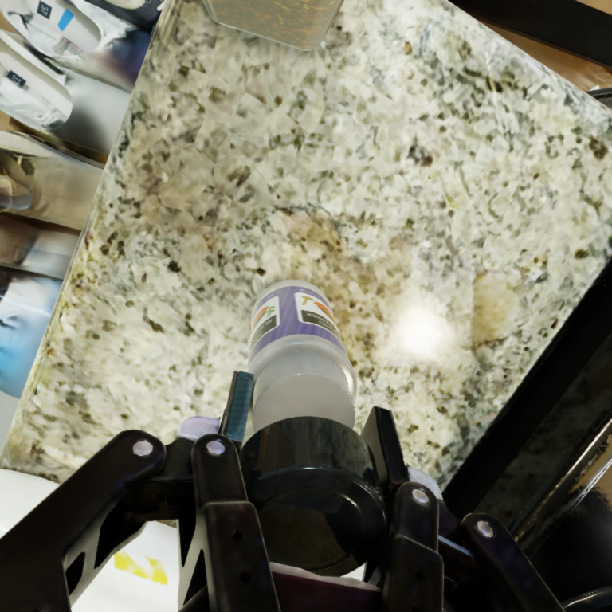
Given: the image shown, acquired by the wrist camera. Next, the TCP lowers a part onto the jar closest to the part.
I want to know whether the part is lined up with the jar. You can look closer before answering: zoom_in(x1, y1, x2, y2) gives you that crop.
zoom_in(160, 310, 440, 590)
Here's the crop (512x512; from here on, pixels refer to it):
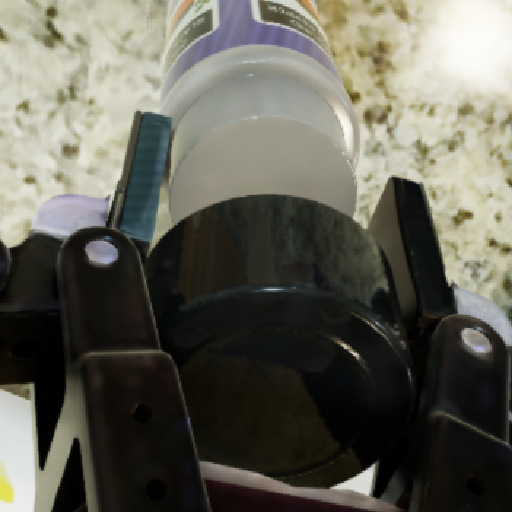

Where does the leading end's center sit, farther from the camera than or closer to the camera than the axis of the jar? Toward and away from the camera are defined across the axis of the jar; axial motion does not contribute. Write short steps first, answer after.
Leading end at (266,299), jar at (264,200)
Gap along the axis ≈ 27.1 mm
Pushed straight on, it lands at (256,208)
Its miss has a component of 7.4 px farther from the camera
Scale that way ≈ 4.17 px/mm
Offset = 7.4 / 4.17 = 1.8 mm
So: farther

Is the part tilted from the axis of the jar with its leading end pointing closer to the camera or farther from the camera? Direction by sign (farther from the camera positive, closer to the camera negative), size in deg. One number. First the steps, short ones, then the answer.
Leading end at (266,299)
20 mm back along its center line: (269,395)
If it were straight, that would be at (275,389)
The difference has a component of 5.4 px farther from the camera
At about 5.1 px/mm, that's 5.4 / 5.1 = 1.1 mm
Its back end leans asin(1.1 / 20) = 3° that way, so its leading end points closer to the camera
So: -3
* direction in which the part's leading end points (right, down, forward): [-0.03, -0.39, 0.92]
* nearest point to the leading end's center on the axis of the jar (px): (275,290)
